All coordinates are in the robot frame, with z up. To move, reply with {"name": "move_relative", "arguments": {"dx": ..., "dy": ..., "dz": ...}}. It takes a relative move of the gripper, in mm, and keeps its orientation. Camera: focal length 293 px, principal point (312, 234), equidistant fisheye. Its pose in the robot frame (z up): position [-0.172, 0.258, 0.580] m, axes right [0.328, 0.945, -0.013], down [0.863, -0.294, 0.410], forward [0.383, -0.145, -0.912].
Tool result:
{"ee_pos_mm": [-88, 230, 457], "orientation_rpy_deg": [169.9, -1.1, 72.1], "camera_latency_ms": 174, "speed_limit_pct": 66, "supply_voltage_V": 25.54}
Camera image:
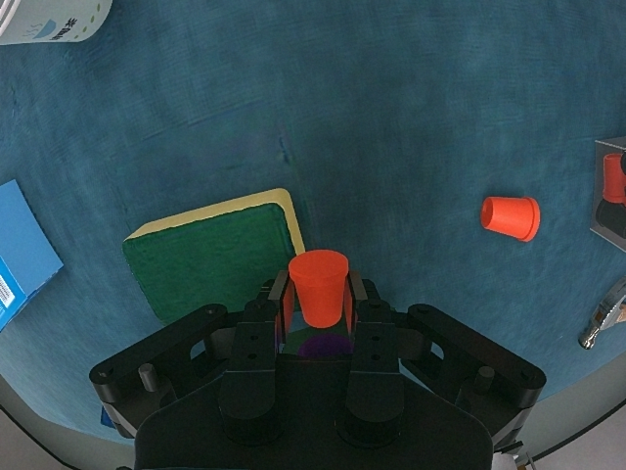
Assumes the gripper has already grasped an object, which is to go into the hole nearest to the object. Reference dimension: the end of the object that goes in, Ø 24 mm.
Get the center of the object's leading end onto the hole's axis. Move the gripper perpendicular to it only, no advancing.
{"name": "move_relative", "arguments": {"dx": 0, "dy": 1, "dz": 11}}

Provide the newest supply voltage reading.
25.54 V
